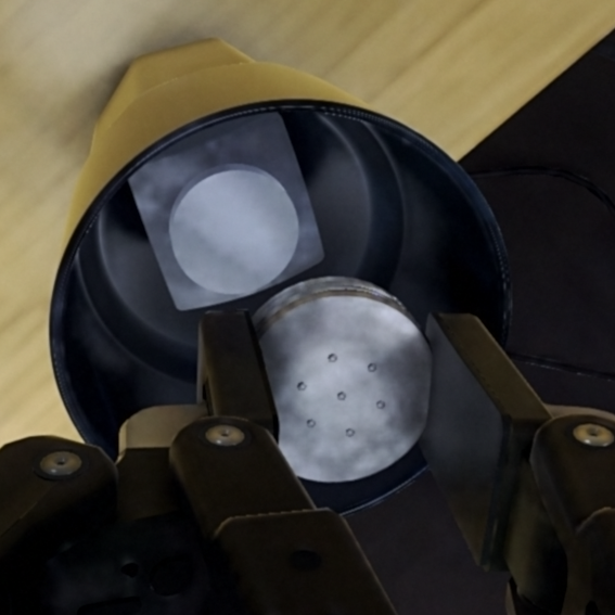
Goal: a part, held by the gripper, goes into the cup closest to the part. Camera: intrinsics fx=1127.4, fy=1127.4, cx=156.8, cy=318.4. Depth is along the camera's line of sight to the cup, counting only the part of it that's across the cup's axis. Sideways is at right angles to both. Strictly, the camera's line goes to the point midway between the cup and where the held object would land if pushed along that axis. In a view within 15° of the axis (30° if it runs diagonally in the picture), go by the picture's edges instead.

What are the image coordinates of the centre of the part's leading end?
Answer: (329,371)
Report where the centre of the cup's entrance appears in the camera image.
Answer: (283,332)
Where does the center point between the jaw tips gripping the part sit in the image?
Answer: (332,364)
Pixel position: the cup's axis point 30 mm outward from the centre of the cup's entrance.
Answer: (322,419)
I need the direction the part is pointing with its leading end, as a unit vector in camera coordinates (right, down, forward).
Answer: [-0.04, -0.30, 0.95]
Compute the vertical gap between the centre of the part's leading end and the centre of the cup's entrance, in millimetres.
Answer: 11.8 mm
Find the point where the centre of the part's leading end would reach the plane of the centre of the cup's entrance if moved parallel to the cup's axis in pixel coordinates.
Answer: (313,340)
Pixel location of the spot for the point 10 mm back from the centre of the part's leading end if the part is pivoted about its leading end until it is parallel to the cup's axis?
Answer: (343,400)
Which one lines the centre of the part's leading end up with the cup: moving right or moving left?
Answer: left
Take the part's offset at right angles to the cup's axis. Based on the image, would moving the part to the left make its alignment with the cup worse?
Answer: No
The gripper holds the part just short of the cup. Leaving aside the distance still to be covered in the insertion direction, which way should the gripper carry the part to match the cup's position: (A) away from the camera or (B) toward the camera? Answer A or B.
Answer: B
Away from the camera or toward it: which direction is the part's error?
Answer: Away from the camera.
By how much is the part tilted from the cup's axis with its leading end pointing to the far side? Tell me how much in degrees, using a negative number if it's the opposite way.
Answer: 6
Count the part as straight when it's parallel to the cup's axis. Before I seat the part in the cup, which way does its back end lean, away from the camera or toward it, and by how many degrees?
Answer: Toward the camera, by 6 degrees.
